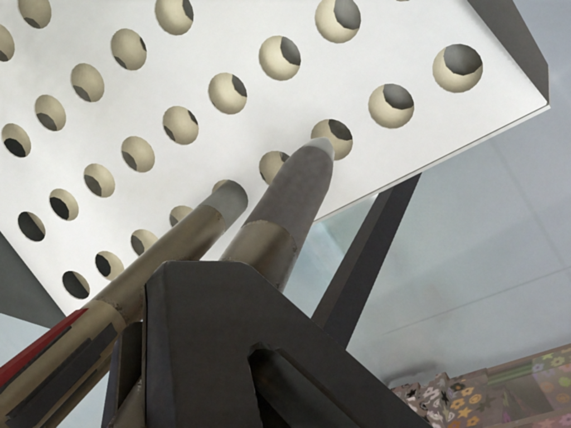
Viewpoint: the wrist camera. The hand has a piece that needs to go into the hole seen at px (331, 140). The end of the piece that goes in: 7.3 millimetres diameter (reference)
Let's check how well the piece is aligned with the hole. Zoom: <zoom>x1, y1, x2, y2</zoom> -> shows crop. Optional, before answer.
<zoom>240, 10, 430, 200</zoom>
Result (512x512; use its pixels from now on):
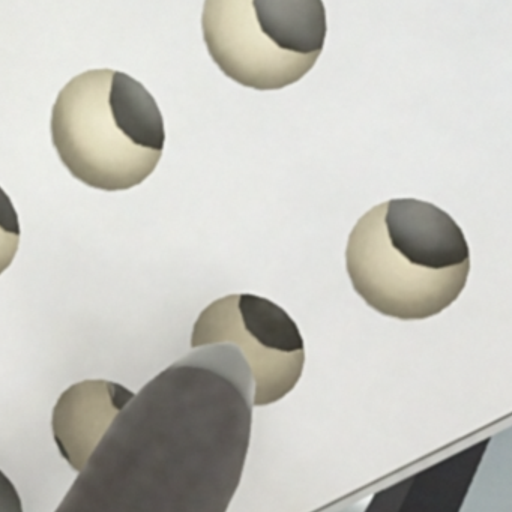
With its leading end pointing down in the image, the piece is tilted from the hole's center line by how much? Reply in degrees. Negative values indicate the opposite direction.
-2
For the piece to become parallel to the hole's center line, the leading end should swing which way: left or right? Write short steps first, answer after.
Leading end at (229, 354)
20 mm back along its center line: (177, 448)
If it were straight, that would be at (155, 438)
The difference has a component of 22.1 px right
At about 12.52 px/mm, that's 22.1 / 12.52 = 1.8 mm
Its rear end leans asin(1.8 / 20) = 5° that way, so its leading end points left
Answer: right
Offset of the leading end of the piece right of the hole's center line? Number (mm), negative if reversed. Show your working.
Leading end at (229, 354), hole at (246, 351)
Gap along the axis ≈ 22.5 mm
Pushed straight in, it lands at (295, 280)
Its miss has a component of 46.0 px right
Scale that way ≈ 9.9 px/mm
Offset = 46.0 / 9.9 = 4.6 mm
Answer: +4.6
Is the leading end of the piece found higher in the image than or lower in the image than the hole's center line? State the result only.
higher
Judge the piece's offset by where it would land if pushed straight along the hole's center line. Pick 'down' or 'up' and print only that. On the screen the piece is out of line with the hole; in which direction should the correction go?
down
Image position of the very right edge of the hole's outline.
(305, 358)
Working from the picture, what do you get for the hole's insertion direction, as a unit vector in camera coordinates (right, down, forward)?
[0.33, -0.41, 0.85]
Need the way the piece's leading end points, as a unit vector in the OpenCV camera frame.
[0.25, -0.45, 0.86]
